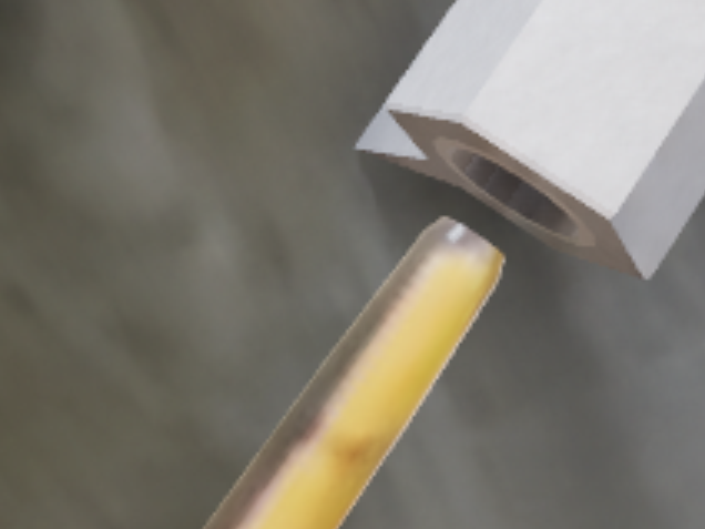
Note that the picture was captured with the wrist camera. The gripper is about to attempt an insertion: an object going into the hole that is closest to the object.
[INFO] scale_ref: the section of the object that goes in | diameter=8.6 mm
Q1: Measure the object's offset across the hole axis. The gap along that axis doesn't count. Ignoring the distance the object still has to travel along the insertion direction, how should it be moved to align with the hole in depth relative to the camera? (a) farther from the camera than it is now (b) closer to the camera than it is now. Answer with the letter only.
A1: a
